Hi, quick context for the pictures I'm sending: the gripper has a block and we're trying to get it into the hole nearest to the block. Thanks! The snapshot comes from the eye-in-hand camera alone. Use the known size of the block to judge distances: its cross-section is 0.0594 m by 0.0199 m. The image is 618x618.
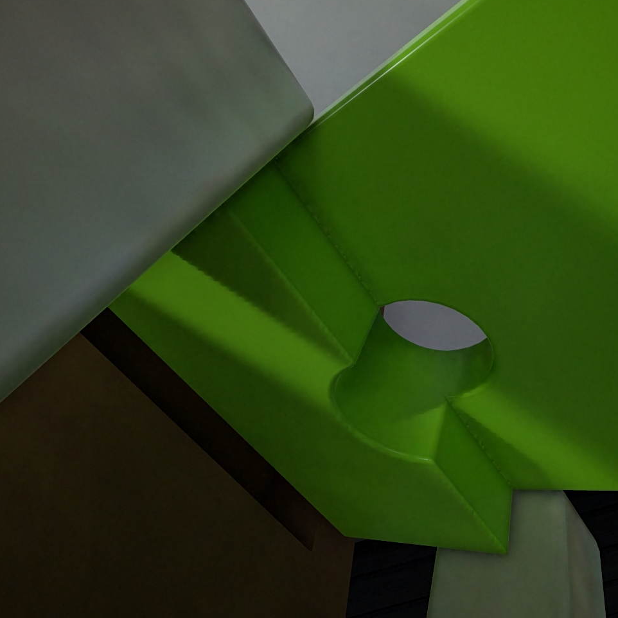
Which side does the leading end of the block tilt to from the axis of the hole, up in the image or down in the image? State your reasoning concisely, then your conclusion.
Leading end at [267, 389]
50 mm back along its center line: [608, 312]
If it were straight, that would be at [594, 267]
The difference has a component of 42.6 px down in the image
At about 9.68 px/mm, that's 42.6 / 9.68 = 4.4 mm
Its tail end leans asin(4.4 / 50) = 5° that way, so its leading end points up in the image
Final answer: Up
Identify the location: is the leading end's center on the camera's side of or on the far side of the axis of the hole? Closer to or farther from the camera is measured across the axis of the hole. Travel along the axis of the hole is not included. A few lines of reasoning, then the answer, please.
Leading end at [267, 389], hole at [228, 401]
Gap along the axis ≈ 7.5 mm
Pushed straight in, it lands at [236, 400]
Its miss has a component of 7.2 px away from the camera
Scale that way ≈ 3.74 px/mm
Offset = 7.2 / 3.74 = 1.9 mm
Final answer: Far side
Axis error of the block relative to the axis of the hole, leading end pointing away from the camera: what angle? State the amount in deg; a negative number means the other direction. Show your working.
If it were straight, the block would be seen about 53° from end-on
It's seen about 41° from end-on
Its tail end leans 53 - 41 = 12° towards the camera, so its leading end points away from the camera
Final answer: 12
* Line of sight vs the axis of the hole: 48°
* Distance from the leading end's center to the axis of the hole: 2.0 mm
